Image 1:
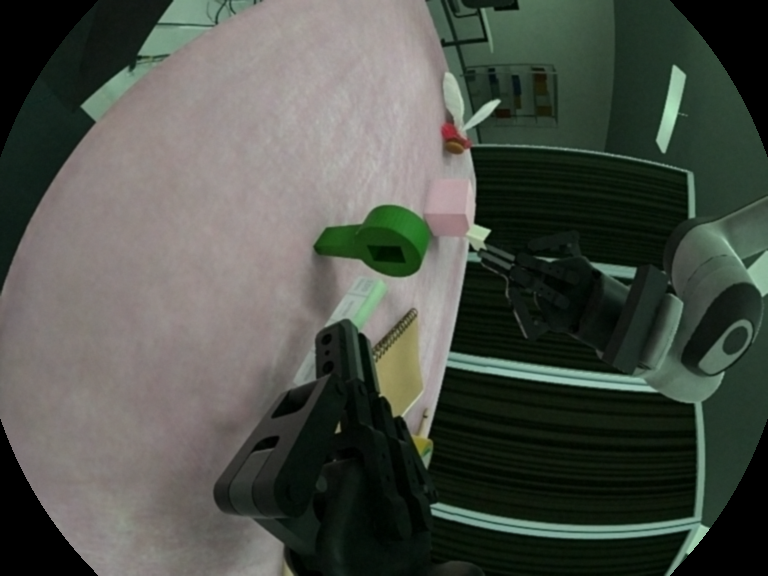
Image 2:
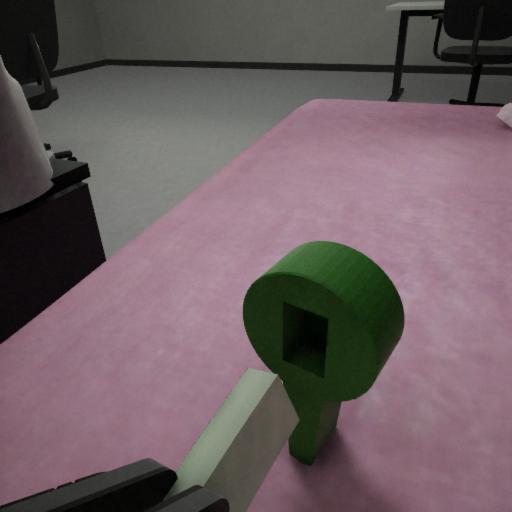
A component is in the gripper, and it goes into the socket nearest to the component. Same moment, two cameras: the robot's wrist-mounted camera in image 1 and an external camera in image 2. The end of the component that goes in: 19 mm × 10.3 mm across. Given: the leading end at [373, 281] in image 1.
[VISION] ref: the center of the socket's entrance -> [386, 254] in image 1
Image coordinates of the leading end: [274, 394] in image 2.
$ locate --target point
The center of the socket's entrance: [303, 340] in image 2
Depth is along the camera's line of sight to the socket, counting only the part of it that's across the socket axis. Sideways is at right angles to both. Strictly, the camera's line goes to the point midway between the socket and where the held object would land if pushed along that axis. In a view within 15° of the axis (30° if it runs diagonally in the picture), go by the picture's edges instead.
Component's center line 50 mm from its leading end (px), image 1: [329, 351]
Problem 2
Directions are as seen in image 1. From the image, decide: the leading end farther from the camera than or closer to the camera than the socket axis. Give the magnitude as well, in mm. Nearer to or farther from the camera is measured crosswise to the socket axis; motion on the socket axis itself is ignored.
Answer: Farther, 3.3 mm
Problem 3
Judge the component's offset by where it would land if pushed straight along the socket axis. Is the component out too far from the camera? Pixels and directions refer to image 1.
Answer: Yes
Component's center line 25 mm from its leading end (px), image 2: [224, 478]
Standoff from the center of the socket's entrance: 21.3 mm
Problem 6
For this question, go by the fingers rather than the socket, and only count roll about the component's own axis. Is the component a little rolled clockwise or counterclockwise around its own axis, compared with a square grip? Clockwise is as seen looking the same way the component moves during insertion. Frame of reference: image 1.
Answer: Counterclockwise
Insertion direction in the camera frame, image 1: [0.34, -0.78, 0.52]
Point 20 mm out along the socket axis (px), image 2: [268, 382]
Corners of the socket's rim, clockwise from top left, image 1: [366, 245], [400, 246], [406, 263], [373, 261]
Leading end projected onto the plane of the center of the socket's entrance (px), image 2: [311, 348]
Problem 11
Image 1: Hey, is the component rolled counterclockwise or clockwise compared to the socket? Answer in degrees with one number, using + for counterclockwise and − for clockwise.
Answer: 15.0
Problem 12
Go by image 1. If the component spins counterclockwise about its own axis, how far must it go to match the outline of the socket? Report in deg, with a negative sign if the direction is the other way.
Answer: -15.0
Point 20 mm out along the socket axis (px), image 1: [375, 277]
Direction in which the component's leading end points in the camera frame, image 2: [0.50, -0.61, 0.62]
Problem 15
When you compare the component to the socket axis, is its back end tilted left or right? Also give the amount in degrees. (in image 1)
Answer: Left, 6.6 degrees
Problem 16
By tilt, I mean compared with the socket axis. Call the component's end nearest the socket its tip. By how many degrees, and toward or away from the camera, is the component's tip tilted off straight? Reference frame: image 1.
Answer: 9.1 degrees, toward the camera.
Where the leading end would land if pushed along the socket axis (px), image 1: [385, 257]
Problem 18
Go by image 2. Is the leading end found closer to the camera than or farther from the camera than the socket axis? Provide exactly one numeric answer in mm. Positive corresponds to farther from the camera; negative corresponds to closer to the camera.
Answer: 0.4
